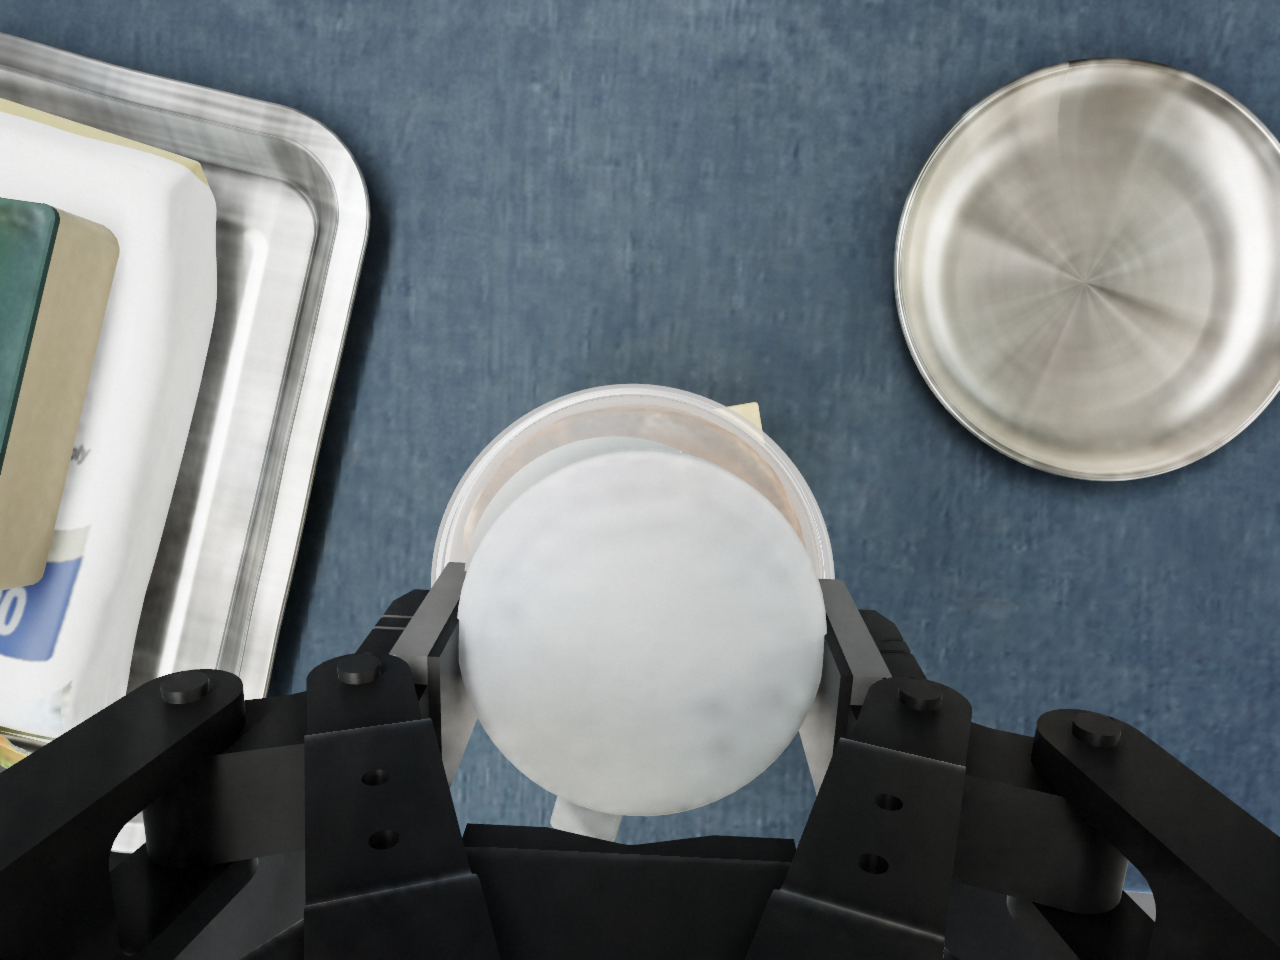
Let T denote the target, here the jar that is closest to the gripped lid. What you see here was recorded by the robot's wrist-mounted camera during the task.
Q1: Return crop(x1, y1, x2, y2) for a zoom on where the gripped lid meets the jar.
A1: crop(380, 170, 1080, 870)
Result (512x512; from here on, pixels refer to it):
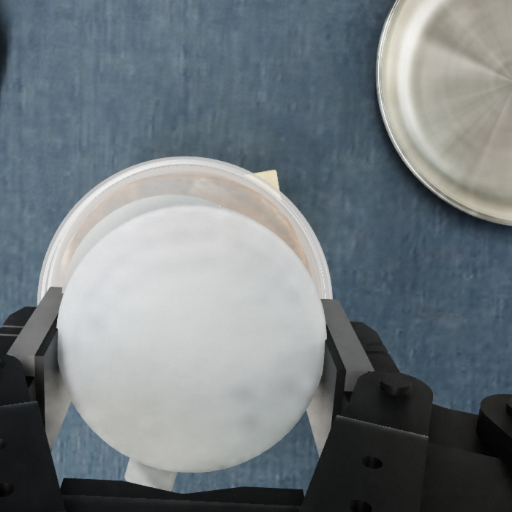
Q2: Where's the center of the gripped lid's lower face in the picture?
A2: (191, 329)
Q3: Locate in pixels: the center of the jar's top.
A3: (172, 306)
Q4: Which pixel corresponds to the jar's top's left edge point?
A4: (59, 306)
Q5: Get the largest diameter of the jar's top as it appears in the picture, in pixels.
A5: 225 px
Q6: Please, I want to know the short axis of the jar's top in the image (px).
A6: 220 px
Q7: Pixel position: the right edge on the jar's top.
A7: (285, 306)
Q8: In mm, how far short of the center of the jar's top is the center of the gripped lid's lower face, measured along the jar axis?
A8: Hard to tell from nearly end-on: about 0 to 11 mm. A side view would settle it.
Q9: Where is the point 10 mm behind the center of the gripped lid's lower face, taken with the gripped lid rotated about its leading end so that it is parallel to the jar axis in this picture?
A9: (190, 338)
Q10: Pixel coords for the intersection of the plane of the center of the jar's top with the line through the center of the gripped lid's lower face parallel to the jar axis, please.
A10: (191, 324)
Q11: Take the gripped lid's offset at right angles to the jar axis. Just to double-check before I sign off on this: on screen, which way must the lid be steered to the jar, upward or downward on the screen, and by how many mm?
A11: Upward, 4 mm
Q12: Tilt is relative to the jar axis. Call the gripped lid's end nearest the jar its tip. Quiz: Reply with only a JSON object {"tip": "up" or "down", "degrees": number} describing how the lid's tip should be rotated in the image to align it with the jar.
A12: {"tip": "down", "degrees": 3}
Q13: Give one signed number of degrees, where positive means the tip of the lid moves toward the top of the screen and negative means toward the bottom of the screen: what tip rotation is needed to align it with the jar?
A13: -3
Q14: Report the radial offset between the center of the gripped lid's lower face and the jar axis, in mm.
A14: 6 mm
